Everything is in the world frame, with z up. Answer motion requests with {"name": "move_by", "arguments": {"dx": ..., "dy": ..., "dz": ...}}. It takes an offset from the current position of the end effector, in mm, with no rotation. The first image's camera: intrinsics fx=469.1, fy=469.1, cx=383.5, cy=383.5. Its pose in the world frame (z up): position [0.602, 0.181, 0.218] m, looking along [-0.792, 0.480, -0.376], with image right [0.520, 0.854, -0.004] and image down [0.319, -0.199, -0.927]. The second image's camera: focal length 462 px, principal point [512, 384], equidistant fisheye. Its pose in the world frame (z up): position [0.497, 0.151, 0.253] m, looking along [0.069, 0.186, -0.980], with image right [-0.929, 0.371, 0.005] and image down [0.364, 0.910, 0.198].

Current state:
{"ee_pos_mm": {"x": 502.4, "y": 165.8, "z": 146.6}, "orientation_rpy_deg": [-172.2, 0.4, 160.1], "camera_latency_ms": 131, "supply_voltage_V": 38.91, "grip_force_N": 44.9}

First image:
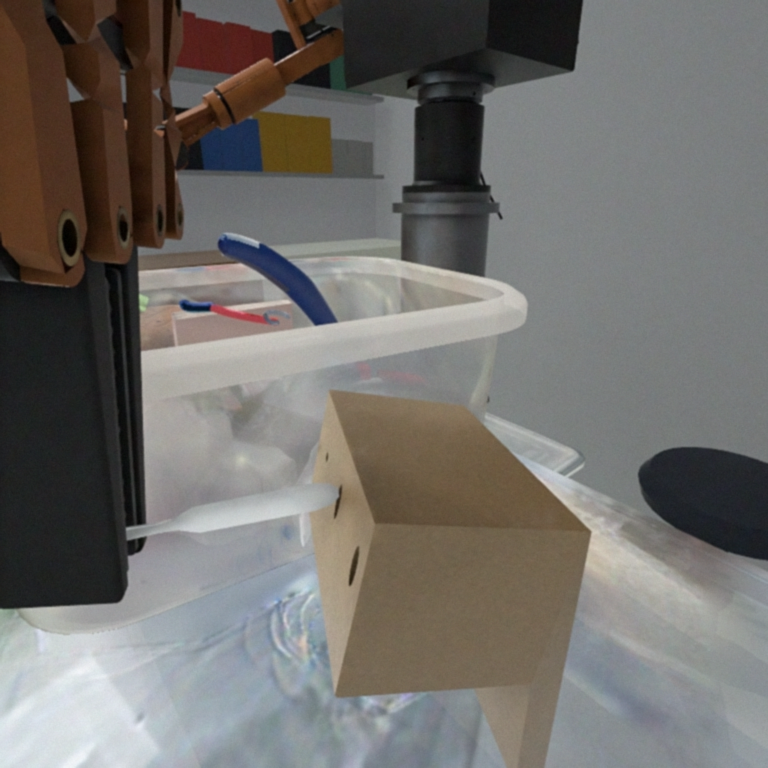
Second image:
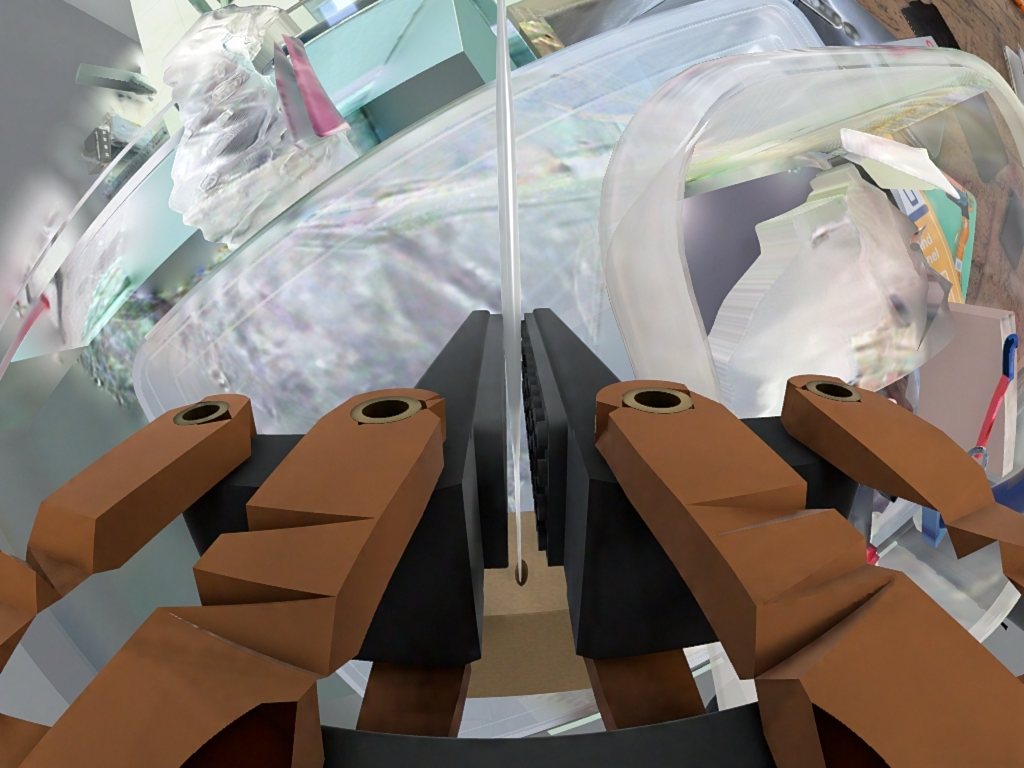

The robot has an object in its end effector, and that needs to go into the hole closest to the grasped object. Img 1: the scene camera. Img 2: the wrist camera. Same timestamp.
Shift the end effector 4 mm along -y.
{"name": "move_by", "arguments": {"dx": 0.0, "dy": -4.0, "dz": 0.0}}
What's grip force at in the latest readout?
44.9 N
